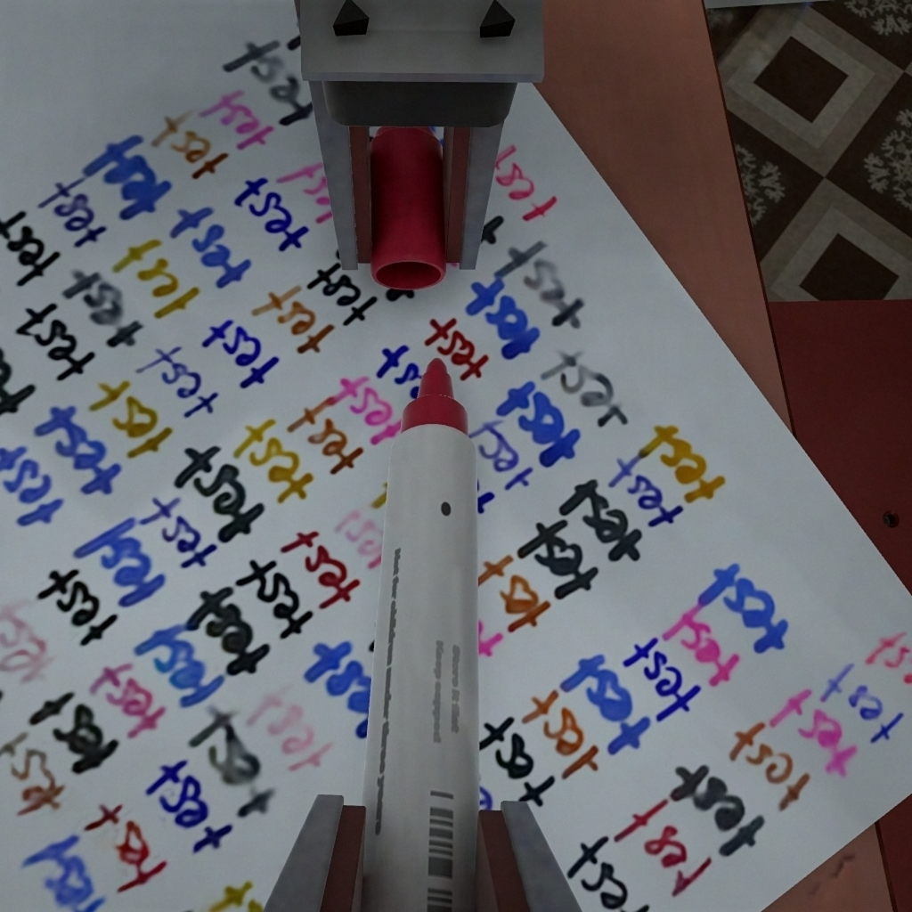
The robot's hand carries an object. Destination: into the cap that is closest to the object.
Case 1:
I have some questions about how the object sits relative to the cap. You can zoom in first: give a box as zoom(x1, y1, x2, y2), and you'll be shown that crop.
zoom(240, 200, 550, 510)
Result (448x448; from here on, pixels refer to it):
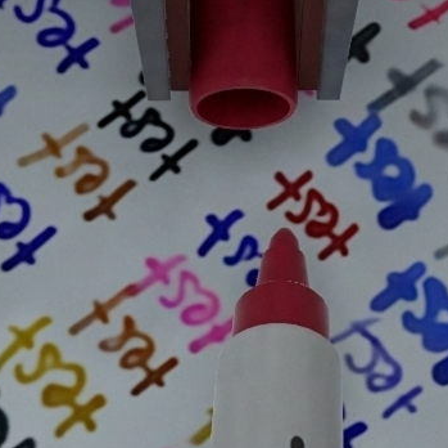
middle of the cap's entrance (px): [243, 108]
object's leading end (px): [284, 229]
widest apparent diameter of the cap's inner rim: 94 px
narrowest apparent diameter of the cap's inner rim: 39 px
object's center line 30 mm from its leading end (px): [279, 383]
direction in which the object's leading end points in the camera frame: [0.01, -0.74, 0.67]
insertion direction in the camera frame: [-0.04, -0.98, 0.22]
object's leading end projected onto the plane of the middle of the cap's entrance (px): [280, 106]
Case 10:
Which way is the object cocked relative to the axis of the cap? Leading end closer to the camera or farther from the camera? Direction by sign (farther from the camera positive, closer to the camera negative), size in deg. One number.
29.8
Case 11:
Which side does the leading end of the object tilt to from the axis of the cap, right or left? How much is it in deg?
right, 3.1 degrees
